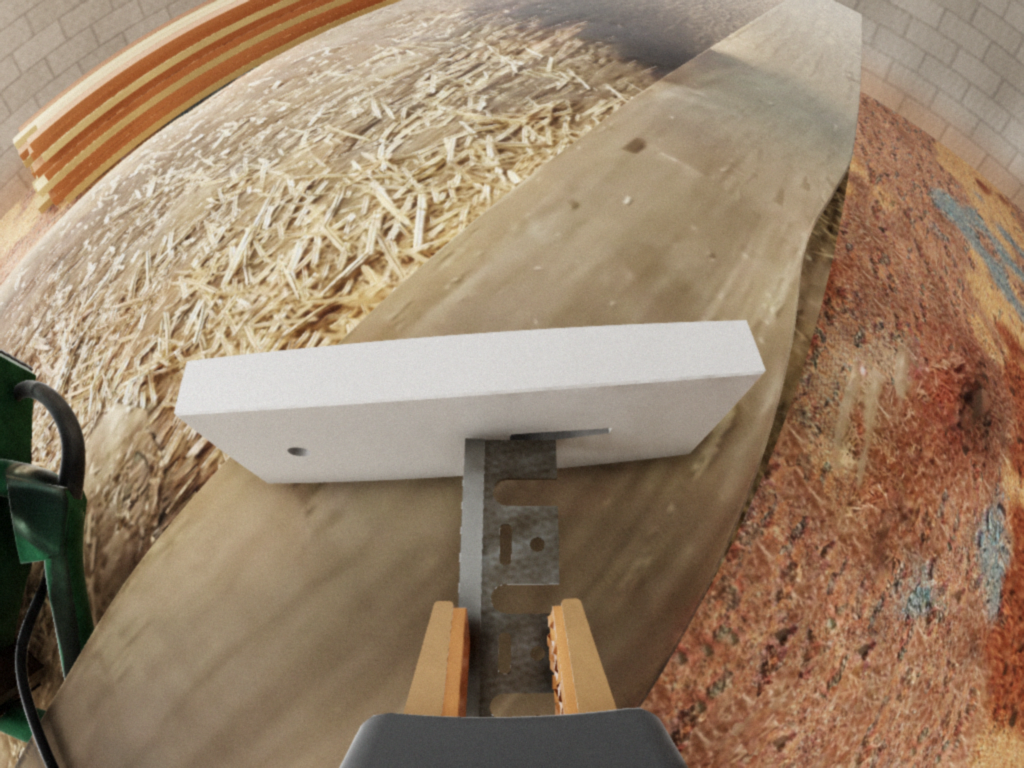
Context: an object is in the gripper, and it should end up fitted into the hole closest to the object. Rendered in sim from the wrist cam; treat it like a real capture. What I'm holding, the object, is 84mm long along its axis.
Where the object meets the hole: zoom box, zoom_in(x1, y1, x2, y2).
zoom_in(280, 318, 730, 768)
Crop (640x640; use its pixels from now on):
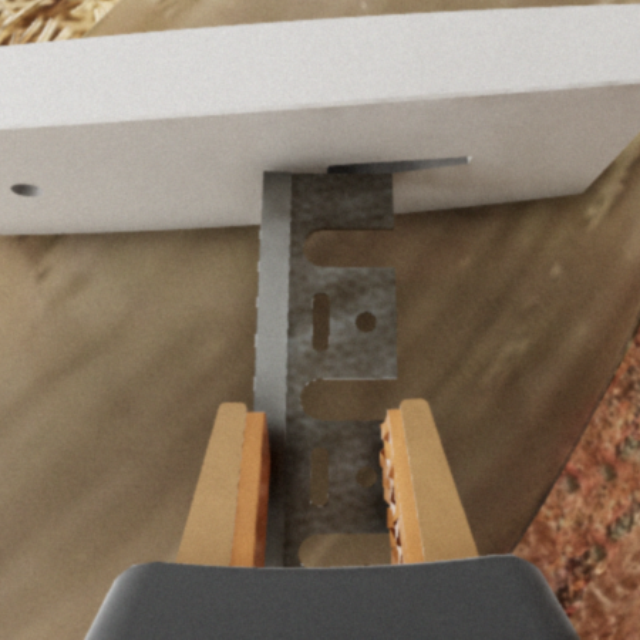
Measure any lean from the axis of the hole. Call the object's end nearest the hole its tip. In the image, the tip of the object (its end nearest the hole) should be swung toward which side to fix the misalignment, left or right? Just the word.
left
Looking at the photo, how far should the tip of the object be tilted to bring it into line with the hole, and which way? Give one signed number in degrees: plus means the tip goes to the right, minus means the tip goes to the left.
-5.3°
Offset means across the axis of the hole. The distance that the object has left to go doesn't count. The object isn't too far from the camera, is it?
No, it isn't.
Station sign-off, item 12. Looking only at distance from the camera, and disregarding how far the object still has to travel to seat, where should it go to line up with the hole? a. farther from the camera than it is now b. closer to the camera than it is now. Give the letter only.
a
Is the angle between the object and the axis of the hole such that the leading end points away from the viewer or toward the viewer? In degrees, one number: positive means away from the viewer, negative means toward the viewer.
+0.8
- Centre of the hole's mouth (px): [399, 167]
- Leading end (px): [327, 174]
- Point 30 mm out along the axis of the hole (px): [418, 314]
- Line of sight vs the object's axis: 68.1°
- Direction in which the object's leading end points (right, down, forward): [0.01, -0.88, 0.48]
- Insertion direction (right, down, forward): [-0.09, -0.88, 0.48]
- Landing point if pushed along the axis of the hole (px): [326, 162]
